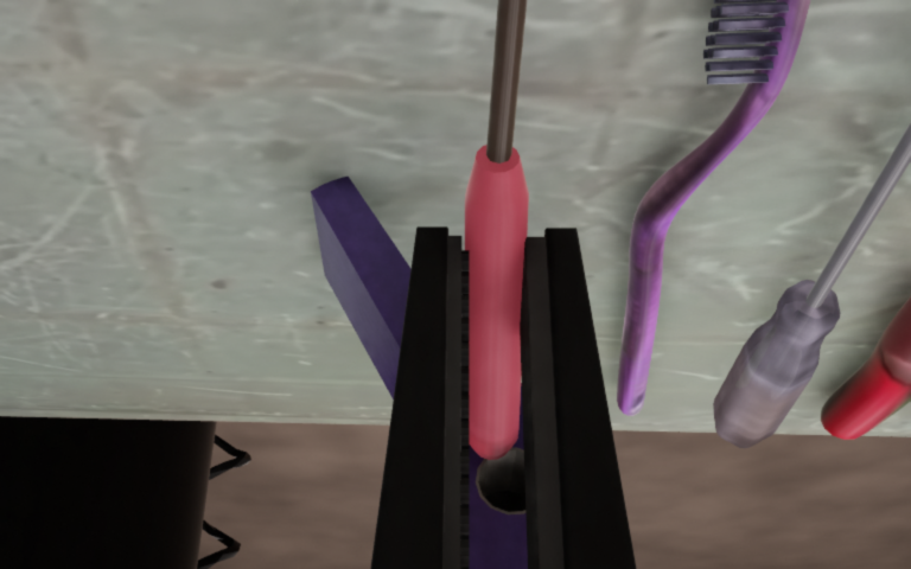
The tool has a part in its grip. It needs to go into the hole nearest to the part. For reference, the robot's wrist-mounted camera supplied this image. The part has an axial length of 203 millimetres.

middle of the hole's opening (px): [511, 480]
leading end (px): [491, 443]
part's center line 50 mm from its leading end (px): [501, 266]
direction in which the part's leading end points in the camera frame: [-0.01, 0.65, 0.76]
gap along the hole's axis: 2.0 mm
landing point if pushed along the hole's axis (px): [490, 447]
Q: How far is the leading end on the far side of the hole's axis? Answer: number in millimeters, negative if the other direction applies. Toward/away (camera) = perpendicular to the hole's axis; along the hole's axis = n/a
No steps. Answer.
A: 5.6
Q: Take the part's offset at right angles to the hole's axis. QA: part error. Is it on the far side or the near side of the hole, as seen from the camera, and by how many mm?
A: Far side, 5.6 mm
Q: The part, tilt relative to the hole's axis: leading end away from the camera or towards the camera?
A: towards
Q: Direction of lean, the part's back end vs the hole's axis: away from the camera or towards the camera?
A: away
